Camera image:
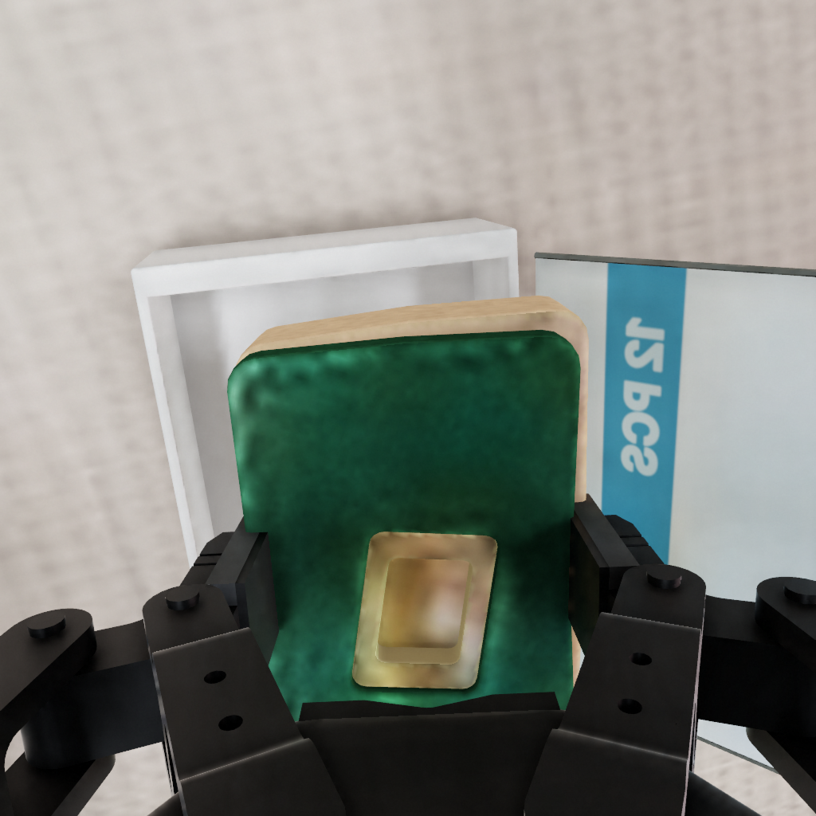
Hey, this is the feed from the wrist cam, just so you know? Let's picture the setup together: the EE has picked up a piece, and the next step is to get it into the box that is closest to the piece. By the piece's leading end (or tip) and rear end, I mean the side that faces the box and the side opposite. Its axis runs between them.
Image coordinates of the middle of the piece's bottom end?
[415, 540]
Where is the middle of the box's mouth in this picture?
[361, 511]
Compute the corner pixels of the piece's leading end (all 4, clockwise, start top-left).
[239, 311], [565, 293], [562, 729], [293, 743]
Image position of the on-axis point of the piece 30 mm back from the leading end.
[418, 610]
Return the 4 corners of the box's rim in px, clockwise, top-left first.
[148, 295], [513, 260], [520, 672], [229, 727]
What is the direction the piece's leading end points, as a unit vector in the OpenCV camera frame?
[-0.01, -0.29, 0.96]
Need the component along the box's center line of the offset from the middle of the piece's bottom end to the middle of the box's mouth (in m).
0.0198 m
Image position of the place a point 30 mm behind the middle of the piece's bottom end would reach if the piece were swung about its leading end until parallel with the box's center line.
[445, 613]
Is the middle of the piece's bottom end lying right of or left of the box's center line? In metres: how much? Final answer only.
right, 0.0106 m
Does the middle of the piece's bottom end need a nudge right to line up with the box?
no
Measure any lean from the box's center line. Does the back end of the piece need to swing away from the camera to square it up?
Yes
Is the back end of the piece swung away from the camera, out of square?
No
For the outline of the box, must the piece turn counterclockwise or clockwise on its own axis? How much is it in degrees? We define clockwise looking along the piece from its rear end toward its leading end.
counterclockwise, 1°
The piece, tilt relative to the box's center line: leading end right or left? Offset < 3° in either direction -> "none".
right
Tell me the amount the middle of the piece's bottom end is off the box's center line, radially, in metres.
0.0107 m
